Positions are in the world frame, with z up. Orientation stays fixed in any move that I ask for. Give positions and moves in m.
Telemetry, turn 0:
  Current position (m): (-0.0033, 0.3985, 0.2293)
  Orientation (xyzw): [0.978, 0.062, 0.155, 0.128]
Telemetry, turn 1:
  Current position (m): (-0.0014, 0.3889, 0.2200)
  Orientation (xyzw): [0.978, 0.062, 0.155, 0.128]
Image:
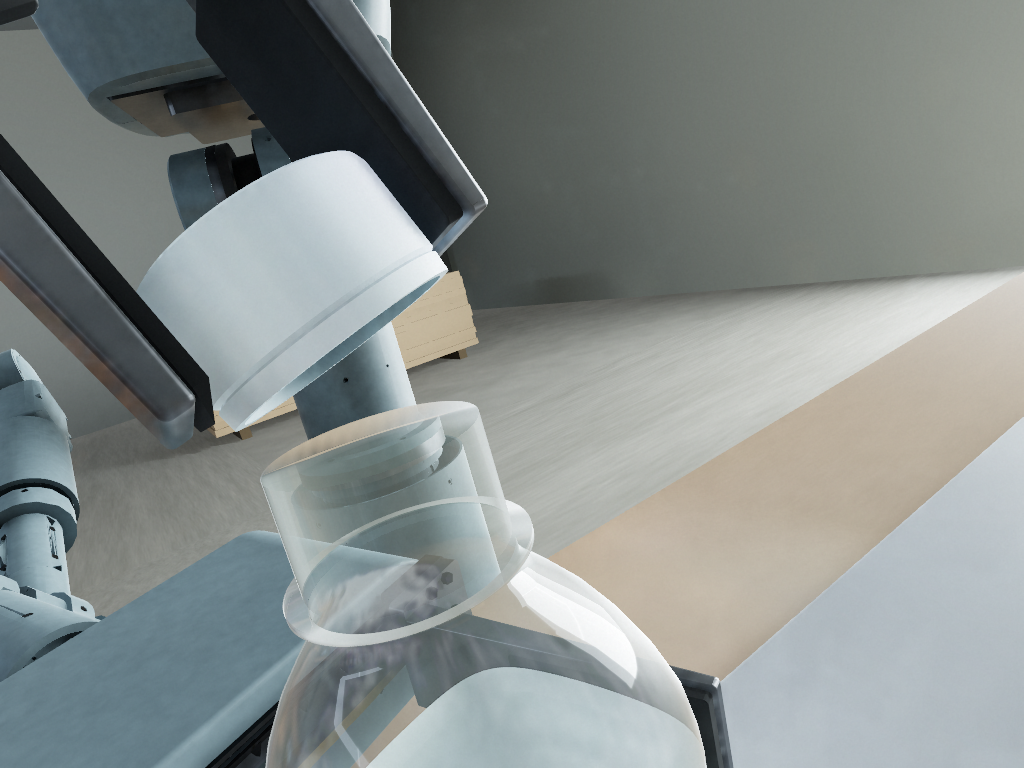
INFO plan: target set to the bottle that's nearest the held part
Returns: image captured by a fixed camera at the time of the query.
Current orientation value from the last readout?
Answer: [0.978, 0.062, 0.155, 0.128]
